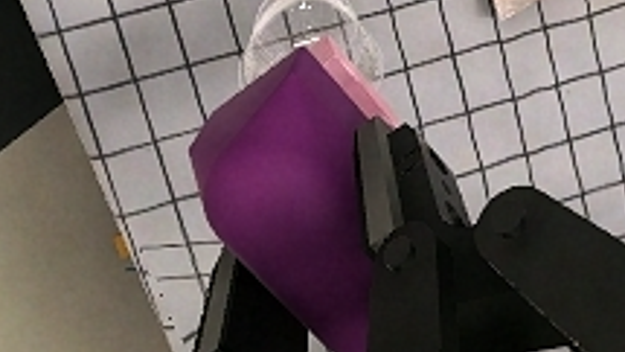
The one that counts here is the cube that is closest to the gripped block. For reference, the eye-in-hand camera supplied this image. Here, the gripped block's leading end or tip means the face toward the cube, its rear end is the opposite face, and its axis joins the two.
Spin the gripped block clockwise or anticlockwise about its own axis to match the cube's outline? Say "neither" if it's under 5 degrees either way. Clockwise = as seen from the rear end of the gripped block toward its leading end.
neither
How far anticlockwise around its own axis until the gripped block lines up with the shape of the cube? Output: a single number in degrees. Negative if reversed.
2
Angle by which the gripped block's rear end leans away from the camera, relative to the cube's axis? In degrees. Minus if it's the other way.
8
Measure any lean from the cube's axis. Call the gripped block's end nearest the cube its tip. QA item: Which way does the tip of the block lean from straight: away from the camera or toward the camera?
The tip leans 8° toward the camera.
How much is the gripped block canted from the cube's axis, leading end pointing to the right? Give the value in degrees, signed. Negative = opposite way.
8
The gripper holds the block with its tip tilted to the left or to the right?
The tip is tilted to the right.
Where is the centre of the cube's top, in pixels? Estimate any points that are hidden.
[330, 137]
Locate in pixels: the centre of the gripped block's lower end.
[334, 167]
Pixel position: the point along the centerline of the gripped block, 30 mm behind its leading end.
[327, 252]
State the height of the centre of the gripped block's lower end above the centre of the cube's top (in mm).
19 mm
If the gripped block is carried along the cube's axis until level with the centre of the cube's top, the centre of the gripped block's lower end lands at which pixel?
[329, 138]
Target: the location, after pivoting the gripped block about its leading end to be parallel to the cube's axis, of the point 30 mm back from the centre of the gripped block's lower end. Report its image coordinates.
[345, 231]
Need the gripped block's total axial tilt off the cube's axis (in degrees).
11 degrees
